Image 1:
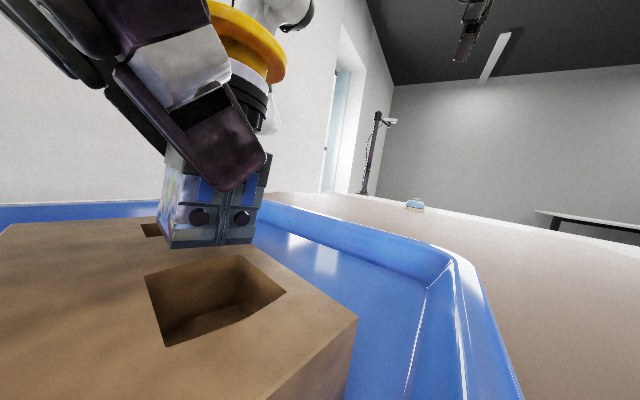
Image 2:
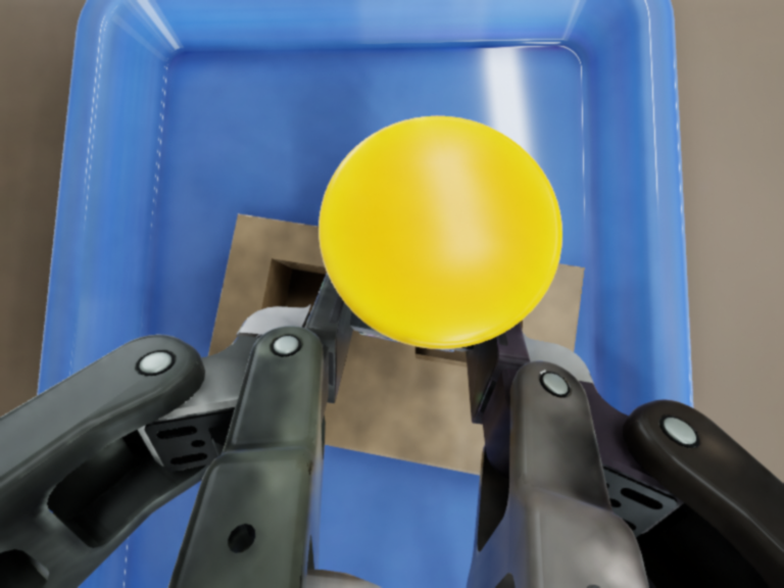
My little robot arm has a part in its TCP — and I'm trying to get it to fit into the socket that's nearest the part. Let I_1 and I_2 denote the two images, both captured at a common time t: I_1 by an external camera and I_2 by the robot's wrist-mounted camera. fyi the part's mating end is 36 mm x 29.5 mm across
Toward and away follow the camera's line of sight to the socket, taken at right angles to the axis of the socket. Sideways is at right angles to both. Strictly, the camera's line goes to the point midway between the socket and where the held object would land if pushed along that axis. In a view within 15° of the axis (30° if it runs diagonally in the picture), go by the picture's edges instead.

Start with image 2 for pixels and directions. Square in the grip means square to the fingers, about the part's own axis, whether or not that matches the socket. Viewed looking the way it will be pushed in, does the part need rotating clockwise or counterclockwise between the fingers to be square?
counterclockwise
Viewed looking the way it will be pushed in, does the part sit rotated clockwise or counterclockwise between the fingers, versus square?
clockwise
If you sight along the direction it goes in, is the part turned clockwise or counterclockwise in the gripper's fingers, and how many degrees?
Clockwise, 3 degrees
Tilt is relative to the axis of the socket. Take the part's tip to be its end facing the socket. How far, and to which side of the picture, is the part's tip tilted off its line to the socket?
3° to the left
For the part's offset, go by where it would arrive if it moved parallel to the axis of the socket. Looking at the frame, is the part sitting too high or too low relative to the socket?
Too high
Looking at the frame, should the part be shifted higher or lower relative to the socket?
Lower
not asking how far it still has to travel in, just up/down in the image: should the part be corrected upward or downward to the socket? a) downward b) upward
a
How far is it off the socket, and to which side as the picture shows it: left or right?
21 mm to the left
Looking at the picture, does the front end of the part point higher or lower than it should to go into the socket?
lower
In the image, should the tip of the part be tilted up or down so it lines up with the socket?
up
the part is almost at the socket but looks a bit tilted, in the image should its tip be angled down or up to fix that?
its tip should be angled up.
